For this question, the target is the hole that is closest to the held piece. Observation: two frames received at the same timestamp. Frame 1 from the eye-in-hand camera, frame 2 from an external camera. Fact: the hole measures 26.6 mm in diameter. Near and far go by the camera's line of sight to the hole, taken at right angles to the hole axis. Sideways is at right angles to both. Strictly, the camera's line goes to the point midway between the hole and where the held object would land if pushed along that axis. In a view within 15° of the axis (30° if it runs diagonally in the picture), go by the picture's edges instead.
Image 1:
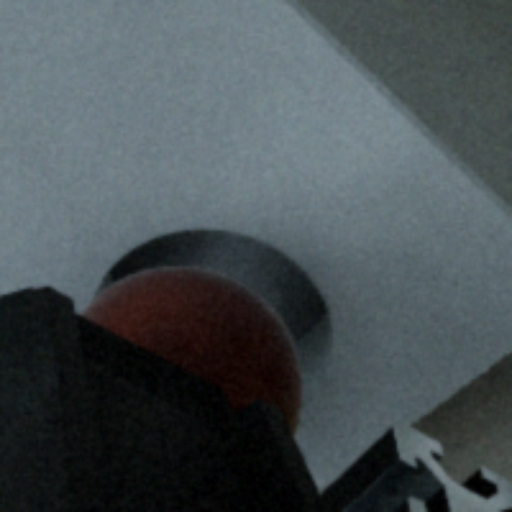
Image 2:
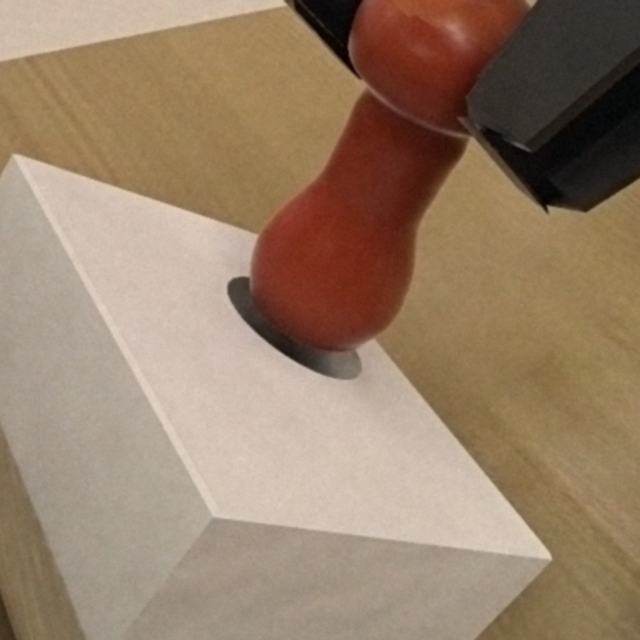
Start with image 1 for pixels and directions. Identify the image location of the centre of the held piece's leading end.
(203, 360)
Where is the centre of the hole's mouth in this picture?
(208, 338)
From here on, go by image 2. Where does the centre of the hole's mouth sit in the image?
(295, 326)
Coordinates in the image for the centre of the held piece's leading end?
(310, 307)
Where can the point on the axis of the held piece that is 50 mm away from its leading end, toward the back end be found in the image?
(458, 38)
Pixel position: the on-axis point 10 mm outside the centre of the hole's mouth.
(329, 279)
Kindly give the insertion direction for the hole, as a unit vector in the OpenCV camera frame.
[-0.49, 0.76, 0.42]
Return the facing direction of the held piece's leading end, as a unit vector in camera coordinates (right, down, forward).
[-0.30, 0.72, 0.62]
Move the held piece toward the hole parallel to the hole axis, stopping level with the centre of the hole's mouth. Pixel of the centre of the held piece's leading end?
(295, 327)
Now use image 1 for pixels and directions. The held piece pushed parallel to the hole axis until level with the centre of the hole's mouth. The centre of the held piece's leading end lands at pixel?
(207, 340)
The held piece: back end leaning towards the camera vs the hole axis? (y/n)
yes
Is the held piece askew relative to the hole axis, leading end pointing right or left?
right
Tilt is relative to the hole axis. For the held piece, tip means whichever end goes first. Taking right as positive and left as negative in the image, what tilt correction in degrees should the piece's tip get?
-15°
